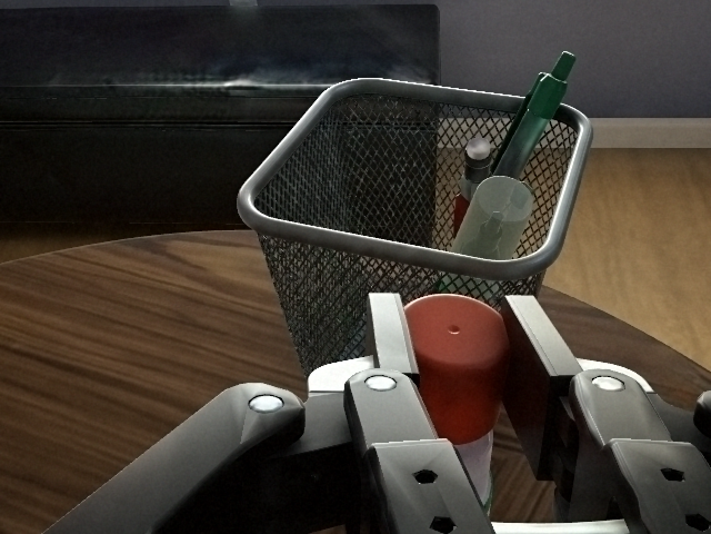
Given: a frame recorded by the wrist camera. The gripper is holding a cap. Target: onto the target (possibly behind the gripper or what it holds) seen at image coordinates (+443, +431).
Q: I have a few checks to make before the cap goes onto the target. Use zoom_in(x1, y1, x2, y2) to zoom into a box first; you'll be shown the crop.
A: zoom_in(330, 230, 580, 480)
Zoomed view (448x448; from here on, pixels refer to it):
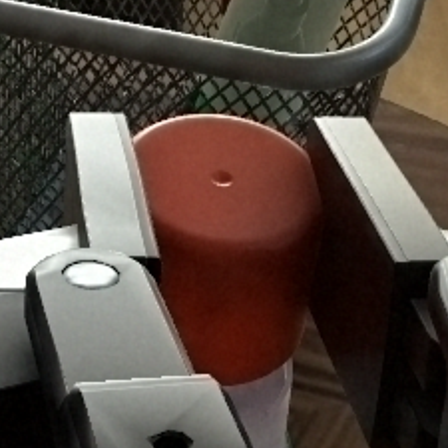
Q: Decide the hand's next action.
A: Tilt the cap's top 4° left and 4° to the near side, pivoting on its leading end. Shift the cap 1 mm right. Then guide it straight on.
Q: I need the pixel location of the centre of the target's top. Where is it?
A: (203, 360)
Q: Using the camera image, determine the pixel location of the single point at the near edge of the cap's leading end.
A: (195, 387)
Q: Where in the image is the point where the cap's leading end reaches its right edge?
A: (304, 321)
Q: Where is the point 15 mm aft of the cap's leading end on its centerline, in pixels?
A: (215, 219)
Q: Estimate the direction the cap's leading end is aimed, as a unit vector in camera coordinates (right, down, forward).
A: [-0.05, 0.80, 0.60]
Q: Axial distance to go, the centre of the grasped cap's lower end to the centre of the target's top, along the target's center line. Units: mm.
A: 11 mm
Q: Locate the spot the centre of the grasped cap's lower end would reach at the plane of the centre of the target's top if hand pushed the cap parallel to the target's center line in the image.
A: (196, 360)
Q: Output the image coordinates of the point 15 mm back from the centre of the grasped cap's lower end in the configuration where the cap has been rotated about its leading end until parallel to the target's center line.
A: (205, 224)
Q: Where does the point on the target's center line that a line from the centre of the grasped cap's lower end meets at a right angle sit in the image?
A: (206, 306)
